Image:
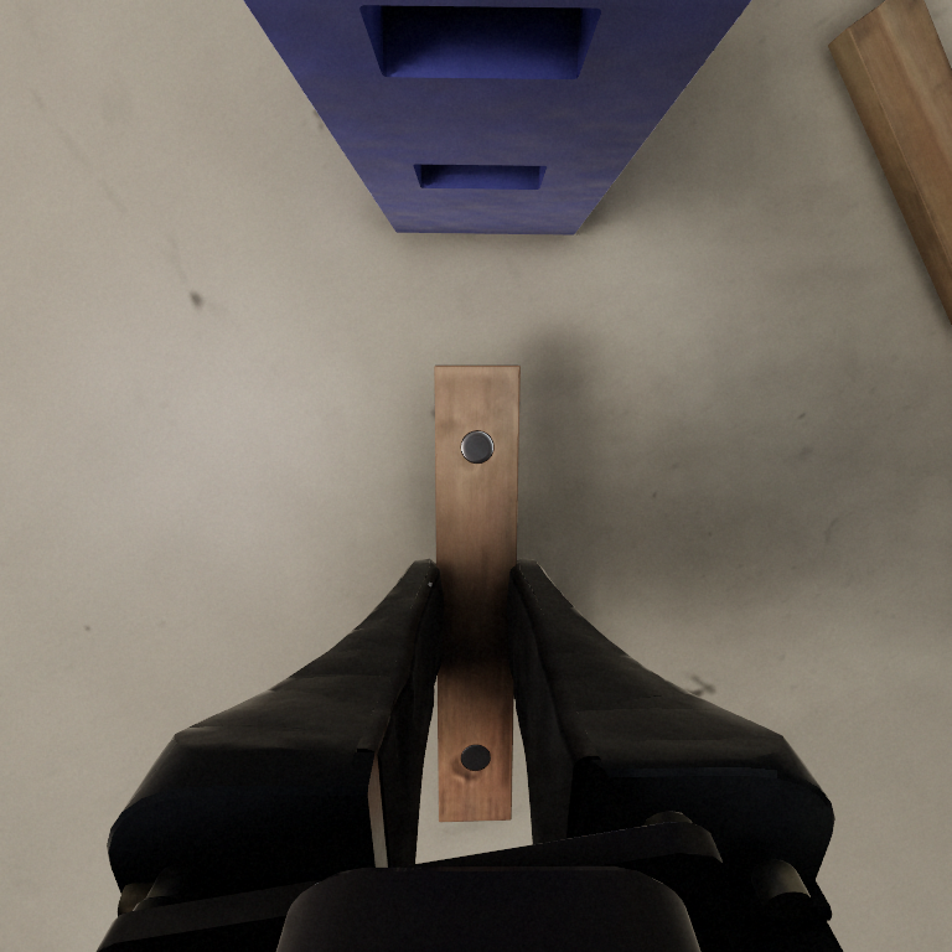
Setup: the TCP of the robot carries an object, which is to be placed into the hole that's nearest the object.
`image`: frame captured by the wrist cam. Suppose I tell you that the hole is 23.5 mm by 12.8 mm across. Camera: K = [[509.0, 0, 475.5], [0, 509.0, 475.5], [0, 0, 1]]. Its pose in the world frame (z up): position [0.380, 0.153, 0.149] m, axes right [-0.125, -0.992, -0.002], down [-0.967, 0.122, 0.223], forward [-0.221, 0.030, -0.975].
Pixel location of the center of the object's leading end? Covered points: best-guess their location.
x=476, y=365
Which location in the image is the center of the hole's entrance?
x=480, y=177
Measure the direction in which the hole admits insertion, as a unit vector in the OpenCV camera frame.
[0.01, -0.97, -0.22]
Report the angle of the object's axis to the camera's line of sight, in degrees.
88.0
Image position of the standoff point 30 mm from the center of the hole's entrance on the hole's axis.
x=477, y=343
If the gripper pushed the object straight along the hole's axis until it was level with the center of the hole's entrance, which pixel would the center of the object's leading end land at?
x=479, y=187
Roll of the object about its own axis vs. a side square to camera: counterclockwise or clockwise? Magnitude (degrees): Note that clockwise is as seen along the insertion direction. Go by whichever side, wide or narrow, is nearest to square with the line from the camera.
2.0 degrees clockwise
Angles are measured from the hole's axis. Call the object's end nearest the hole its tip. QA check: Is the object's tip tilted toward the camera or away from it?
The tip is tilted 2.7° away from the camera.
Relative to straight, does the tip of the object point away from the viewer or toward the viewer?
away
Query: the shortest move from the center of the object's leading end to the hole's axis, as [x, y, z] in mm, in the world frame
[0.0, -0.1, 5.6]
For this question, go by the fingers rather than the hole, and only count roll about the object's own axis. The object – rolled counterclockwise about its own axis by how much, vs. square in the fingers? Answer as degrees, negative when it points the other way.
-1.5
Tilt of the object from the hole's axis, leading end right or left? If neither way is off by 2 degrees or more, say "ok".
ok
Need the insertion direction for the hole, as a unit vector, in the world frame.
[0.99, -0.14, 0.00]
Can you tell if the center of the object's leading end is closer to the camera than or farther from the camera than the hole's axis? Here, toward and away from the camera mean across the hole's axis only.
farther
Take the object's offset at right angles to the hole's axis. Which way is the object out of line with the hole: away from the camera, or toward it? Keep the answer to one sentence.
It is out of line away from the camera.
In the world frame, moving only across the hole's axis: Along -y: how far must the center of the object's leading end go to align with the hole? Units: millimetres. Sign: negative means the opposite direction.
0
